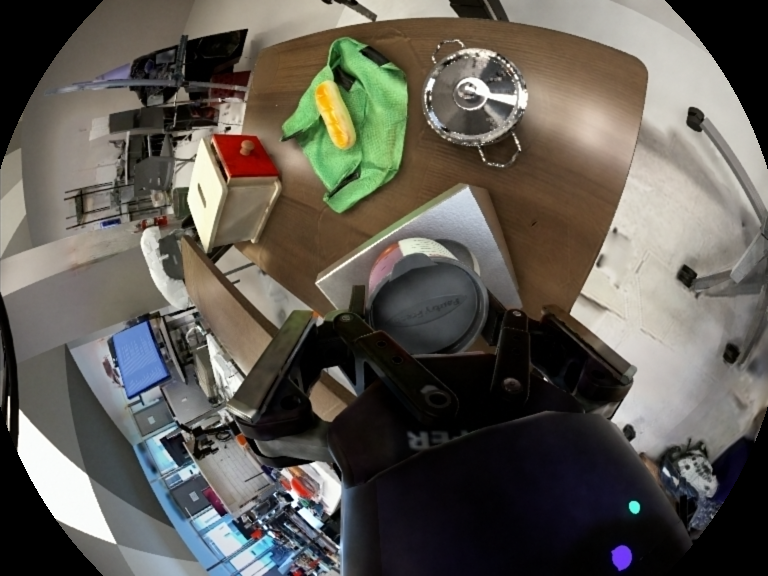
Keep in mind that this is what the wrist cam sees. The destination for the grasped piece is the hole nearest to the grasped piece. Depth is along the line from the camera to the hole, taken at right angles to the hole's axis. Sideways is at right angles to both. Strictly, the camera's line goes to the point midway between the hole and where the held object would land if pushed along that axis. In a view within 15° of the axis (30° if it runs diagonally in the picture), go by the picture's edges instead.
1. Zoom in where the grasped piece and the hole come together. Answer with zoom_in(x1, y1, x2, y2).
zoom_in(280, 170, 530, 420)
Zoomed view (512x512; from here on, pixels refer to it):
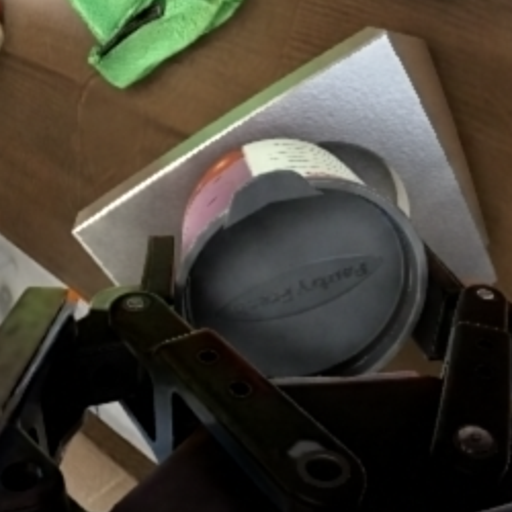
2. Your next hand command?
Move the grasped piece 13.8 mm to the right and 12.1 mm further from the camera. Then guide it straight in.
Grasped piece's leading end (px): (274, 226)
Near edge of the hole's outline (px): (282, 152)
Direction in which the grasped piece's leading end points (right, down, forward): [-0.05, -0.41, 0.91]
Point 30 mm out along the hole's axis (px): (348, 273)
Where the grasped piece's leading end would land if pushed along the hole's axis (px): (273, 223)
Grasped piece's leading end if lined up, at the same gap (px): (325, 235)
